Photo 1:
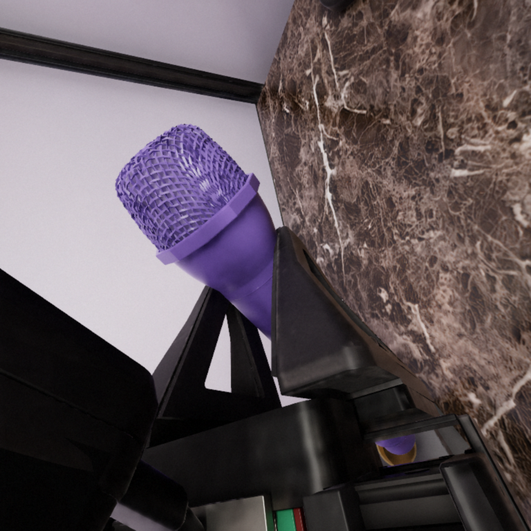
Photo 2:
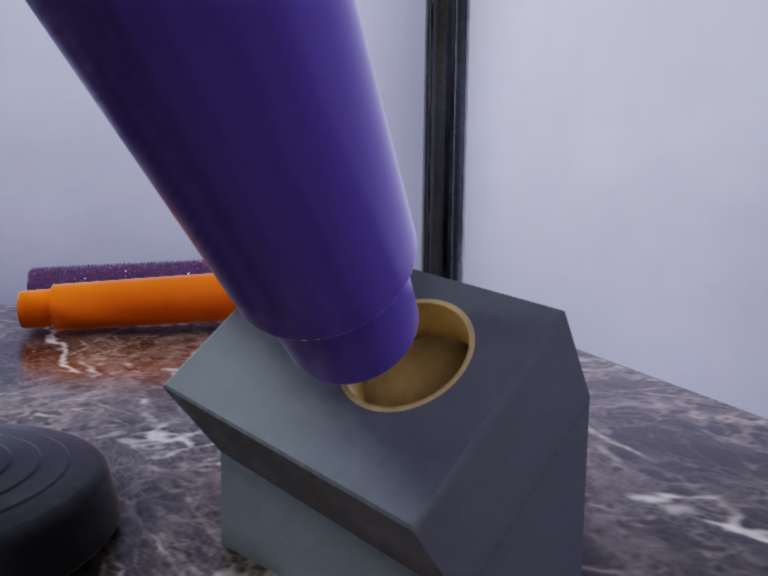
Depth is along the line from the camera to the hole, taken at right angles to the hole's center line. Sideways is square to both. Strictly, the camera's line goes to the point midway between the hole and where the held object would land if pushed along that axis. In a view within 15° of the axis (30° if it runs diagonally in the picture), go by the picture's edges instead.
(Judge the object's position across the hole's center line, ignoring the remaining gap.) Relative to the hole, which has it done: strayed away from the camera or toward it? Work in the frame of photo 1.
toward
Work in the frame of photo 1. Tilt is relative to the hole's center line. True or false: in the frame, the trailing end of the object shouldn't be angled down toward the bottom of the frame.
False
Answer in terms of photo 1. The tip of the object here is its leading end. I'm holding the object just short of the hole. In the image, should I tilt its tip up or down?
Up
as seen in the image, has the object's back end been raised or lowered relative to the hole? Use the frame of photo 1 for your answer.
it's been raised.
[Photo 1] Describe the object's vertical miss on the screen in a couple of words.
Too far up
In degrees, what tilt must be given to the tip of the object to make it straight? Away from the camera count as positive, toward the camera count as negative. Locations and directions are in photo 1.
+7.8°
